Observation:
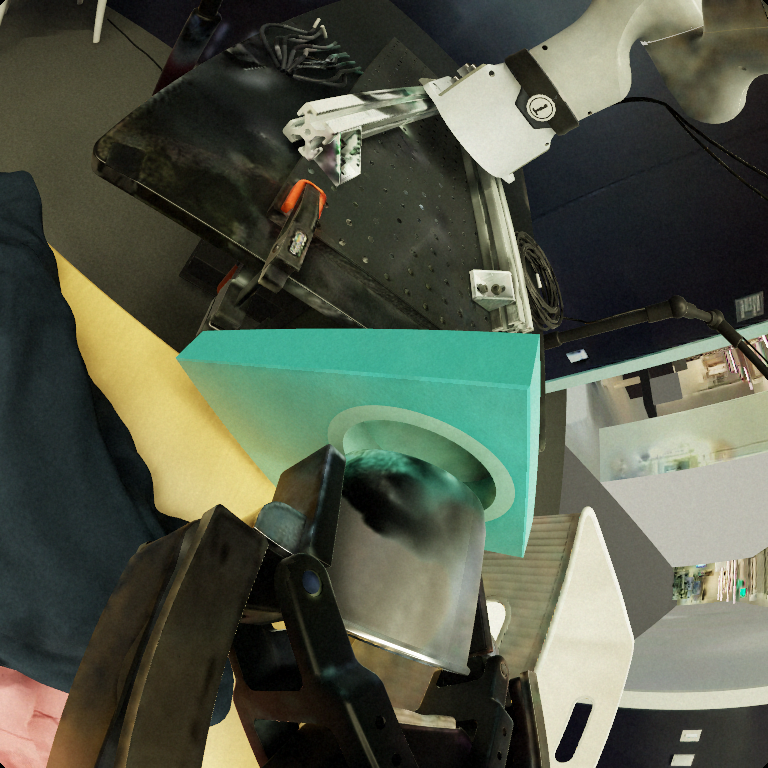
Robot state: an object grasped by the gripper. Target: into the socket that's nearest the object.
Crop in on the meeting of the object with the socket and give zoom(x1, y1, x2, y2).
zoom(290, 320, 640, 670)
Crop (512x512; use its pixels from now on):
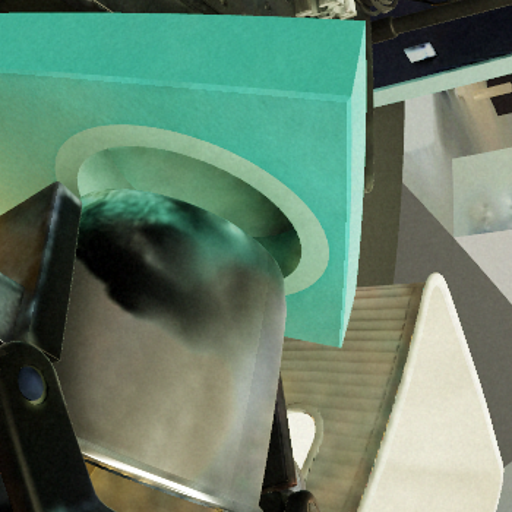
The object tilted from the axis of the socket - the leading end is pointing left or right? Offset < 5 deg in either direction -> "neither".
neither
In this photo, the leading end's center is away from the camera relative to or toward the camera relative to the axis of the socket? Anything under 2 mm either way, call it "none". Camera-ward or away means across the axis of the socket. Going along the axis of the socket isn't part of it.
Toward
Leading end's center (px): x=175, y=253
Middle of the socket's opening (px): x=184, y=226
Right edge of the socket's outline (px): x=293, y=271
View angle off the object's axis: 65.7 deg
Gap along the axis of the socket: 13.1 mm
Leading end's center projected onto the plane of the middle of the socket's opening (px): x=193, y=212
